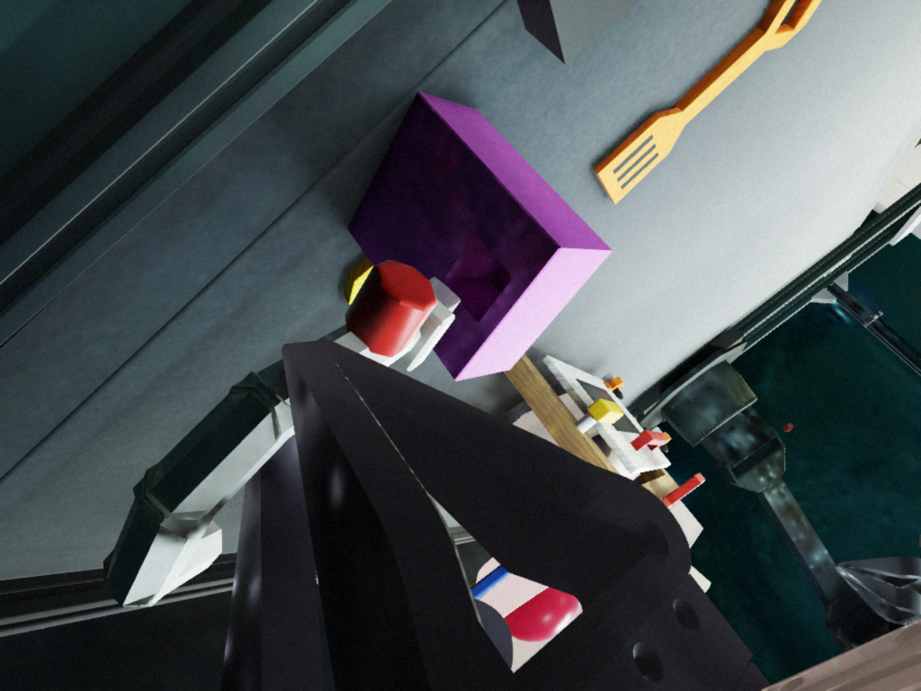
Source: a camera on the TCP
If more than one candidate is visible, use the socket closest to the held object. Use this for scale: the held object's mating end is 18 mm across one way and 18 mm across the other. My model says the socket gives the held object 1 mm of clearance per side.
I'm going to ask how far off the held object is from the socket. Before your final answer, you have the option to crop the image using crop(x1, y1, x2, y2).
crop(200, 50, 590, 440)
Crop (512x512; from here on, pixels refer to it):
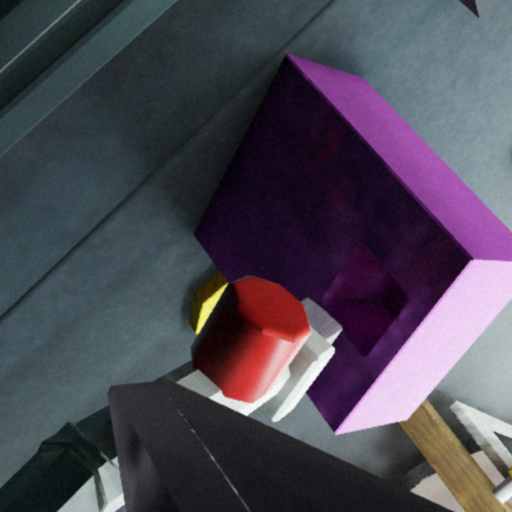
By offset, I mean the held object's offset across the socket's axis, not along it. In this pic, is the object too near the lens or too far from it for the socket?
Too near
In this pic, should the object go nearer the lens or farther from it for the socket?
Farther
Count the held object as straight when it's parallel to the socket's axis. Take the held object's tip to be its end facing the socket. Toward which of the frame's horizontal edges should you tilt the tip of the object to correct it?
Toward the bottom edge
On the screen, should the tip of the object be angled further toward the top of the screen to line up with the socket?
No
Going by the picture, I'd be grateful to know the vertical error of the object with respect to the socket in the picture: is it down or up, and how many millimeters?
Down, 5 mm
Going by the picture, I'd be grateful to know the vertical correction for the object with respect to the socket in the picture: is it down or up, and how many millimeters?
Up, 5 mm
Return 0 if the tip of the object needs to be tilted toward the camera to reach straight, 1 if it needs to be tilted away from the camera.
0
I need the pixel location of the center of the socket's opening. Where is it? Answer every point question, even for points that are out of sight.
[363, 300]
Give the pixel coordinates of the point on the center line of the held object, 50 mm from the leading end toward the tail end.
[183, 411]
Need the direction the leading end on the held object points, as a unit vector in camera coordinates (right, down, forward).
[0.42, -0.35, 0.84]
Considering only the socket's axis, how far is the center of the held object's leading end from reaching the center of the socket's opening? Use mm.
20 mm
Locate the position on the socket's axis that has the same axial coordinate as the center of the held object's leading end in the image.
[303, 301]
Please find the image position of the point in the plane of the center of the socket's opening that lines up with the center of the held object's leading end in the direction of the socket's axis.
[380, 321]
